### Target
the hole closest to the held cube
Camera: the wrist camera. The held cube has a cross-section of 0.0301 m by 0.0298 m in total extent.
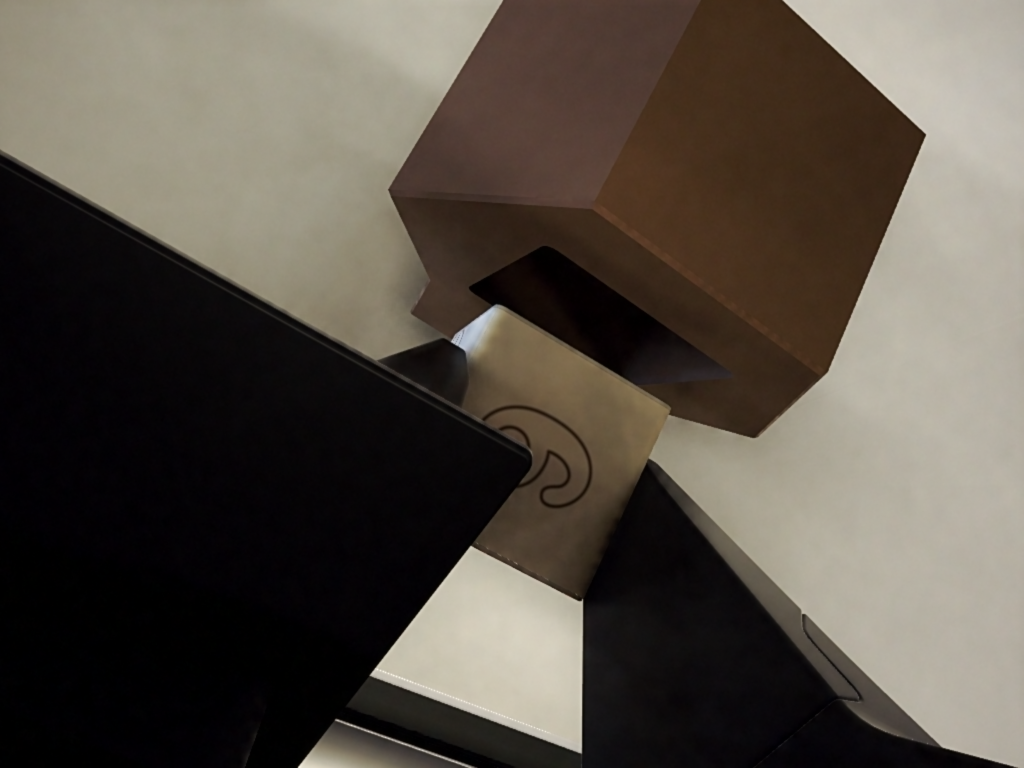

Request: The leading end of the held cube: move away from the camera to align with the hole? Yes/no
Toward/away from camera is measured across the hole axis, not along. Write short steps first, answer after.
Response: Leading end at (553, 367), hole at (589, 328)
Gap along the axis ≈ 5.7 mm
Pushed straight in, it lands at (569, 337)
Its miss has a component of 16.4 px away from the camera
Scale that way ≈ 2.07 px/mm
Offset = 16.4 / 2.07 = 7.9 mm
=> no
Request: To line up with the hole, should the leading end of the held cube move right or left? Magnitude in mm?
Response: right, 2.1 mm
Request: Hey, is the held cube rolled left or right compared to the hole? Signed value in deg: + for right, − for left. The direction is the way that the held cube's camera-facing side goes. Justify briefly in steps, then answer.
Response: Across its leading end, its midline runs from (473, 320) to (630, 412)
Matched to the hole, that would run from (475, 318) to (626, 412)
So it's rolled about 6° left
=> -6
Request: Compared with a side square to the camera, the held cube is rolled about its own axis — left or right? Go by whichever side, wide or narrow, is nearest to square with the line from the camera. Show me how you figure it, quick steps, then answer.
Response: Across its leading end, its midline runs from (473, 320) to (630, 412)
Square to the camera, that would run from (470, 325) to (638, 410)
So it's rolled about 14° right
=> right
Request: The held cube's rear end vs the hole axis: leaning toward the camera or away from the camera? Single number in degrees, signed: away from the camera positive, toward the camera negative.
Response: 1
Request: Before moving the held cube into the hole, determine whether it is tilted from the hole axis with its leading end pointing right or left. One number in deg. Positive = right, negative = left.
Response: 0
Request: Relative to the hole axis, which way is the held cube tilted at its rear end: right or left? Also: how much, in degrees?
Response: 0°
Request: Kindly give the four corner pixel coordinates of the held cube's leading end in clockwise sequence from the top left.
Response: (454, 334), (498, 301), (675, 407), (594, 416)
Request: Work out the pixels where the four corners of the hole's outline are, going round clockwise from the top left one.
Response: (465, 288), (547, 243), (739, 377), (617, 387)
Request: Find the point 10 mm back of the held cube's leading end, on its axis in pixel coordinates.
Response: (525, 423)
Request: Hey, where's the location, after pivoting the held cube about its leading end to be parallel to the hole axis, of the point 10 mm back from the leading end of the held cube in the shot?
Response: (525, 422)
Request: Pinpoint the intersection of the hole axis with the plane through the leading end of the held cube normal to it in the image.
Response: (572, 361)
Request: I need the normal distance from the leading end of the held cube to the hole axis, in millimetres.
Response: 8.2 mm
